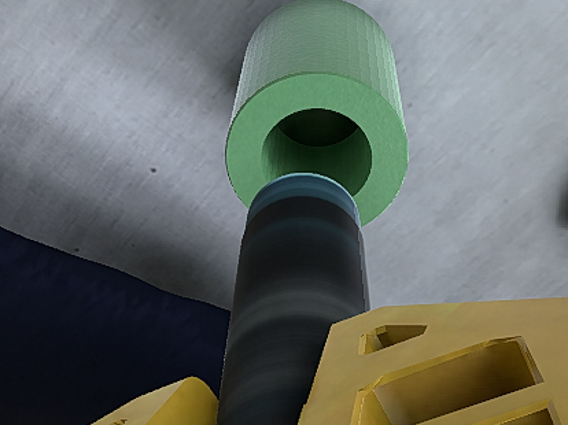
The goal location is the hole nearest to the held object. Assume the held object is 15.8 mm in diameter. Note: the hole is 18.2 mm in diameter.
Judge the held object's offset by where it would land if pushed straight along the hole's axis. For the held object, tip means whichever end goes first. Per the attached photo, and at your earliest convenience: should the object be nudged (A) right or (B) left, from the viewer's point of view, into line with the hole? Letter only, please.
A
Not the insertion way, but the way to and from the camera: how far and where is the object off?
6.3 mm too close to the camera
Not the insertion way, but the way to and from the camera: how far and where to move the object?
6.3 mm farther from the camera
